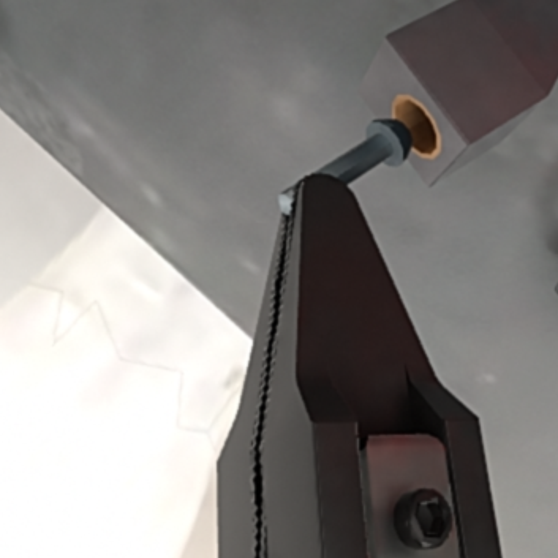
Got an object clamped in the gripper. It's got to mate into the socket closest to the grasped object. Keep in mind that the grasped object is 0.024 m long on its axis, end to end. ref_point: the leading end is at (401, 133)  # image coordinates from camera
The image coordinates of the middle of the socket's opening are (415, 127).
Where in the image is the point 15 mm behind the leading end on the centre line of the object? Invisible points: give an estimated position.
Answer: (328, 180)
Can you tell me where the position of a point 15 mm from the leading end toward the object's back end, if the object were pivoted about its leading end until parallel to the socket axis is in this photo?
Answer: (321, 180)
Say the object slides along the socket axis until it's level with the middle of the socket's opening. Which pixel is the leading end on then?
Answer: (430, 116)
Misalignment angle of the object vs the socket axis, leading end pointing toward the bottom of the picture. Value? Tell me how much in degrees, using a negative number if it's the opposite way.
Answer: -2
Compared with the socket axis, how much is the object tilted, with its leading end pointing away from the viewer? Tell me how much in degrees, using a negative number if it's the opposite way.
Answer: 7
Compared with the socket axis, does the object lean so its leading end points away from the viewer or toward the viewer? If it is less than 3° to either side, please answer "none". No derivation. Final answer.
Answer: away
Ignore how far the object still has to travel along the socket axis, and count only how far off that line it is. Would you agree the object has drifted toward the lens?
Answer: Yes
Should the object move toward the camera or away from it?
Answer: away
